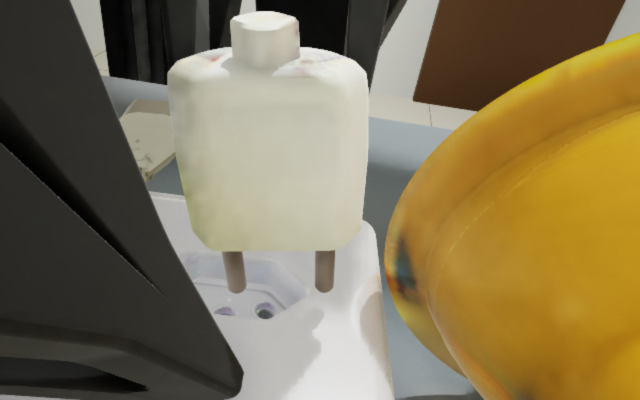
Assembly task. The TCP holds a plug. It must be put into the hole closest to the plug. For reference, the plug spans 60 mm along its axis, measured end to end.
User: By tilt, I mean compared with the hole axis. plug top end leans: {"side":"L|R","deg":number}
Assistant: {"side":"L","deg":7}
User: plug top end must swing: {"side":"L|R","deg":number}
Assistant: {"side":"R","deg":7}
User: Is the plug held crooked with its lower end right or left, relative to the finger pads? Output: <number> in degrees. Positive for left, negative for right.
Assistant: -1
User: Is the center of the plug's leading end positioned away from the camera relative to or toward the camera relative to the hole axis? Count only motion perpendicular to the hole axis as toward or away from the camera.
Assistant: toward
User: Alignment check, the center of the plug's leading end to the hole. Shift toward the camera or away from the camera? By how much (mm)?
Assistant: 5.3 mm away
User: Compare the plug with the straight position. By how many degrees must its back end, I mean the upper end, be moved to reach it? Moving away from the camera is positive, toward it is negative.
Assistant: +3°
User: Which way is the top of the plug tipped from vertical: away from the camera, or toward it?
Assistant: toward
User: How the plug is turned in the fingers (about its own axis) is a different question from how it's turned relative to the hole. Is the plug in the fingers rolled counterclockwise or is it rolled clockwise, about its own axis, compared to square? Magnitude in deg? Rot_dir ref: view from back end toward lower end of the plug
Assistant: 3° counterclockwise
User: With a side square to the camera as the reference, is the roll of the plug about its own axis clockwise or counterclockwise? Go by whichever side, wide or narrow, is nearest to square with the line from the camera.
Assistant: clockwise
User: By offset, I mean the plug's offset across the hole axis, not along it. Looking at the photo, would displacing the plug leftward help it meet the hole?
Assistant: Yes
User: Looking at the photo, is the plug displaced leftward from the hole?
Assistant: No
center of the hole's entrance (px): [229, 282]
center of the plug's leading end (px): [281, 288]
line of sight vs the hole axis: 44°
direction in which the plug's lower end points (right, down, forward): [-0.01, 0.78, 0.63]
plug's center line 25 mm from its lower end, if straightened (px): [292, 200]
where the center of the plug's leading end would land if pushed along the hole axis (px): [279, 301]
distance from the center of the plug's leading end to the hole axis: 13.3 mm
